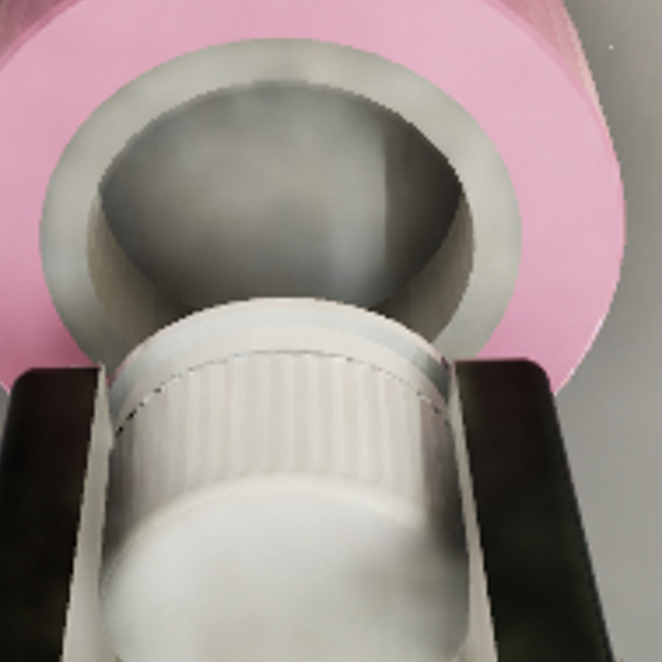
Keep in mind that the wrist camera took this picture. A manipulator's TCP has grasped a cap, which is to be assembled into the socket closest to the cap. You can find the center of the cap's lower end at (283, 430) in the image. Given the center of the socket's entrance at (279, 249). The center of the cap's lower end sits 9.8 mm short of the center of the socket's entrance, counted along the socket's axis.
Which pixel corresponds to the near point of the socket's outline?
(278, 80)

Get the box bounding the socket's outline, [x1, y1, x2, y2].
[86, 80, 474, 403]

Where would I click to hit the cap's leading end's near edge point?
(283, 292)

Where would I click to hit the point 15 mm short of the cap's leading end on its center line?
(287, 600)

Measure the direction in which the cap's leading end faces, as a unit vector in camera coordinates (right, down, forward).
[0.02, -0.57, 0.82]

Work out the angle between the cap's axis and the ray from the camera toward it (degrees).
48 deg

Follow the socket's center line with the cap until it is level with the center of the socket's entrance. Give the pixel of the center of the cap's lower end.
(283, 347)

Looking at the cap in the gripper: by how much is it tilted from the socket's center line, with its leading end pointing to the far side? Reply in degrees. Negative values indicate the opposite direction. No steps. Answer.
-8

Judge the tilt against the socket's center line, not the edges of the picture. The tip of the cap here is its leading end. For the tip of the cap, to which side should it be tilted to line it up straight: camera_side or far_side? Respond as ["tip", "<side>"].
["tip", "far_side"]

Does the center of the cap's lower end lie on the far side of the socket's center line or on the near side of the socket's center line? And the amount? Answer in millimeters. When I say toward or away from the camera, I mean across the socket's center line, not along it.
Far side, 9.2 mm

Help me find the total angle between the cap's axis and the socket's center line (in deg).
8 deg
